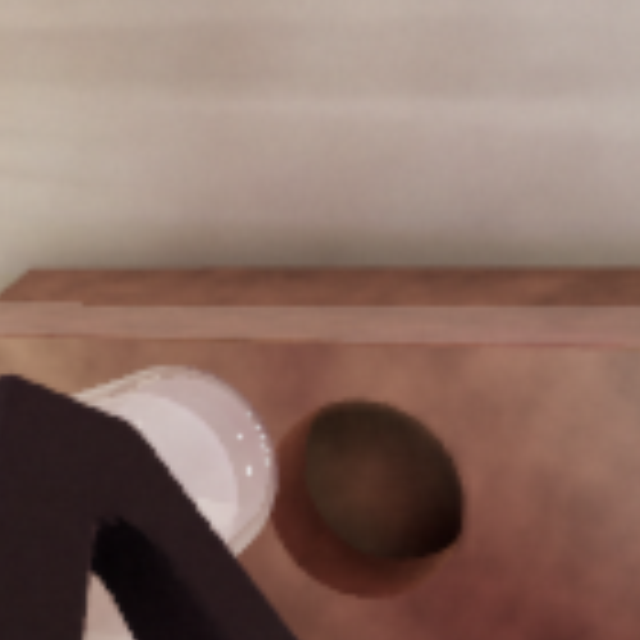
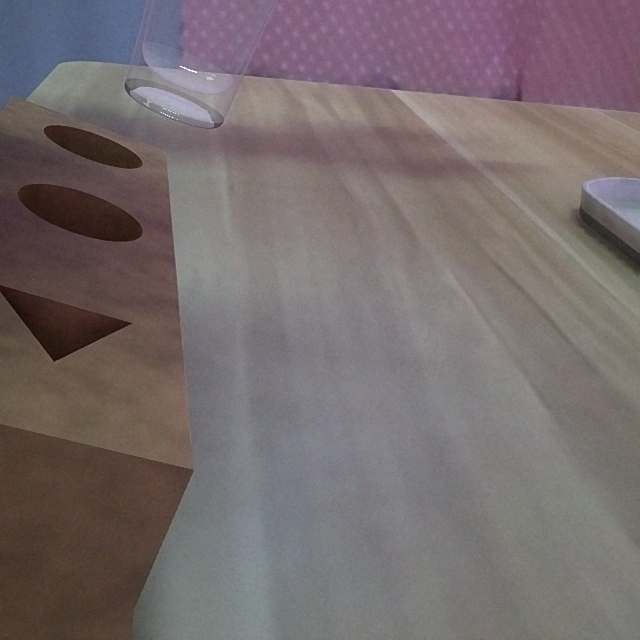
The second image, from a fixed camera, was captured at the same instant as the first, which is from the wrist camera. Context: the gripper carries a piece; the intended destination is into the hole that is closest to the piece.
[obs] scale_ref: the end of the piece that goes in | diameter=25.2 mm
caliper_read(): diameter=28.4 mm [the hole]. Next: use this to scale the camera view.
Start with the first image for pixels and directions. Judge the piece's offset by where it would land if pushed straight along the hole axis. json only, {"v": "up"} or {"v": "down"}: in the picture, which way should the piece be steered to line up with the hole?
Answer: {"v": "down"}
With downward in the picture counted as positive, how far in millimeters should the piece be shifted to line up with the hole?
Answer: +11.3 mm
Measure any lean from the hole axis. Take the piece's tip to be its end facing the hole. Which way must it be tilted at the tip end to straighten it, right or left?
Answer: right
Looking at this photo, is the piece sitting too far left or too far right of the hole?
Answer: It's sitting too far left.
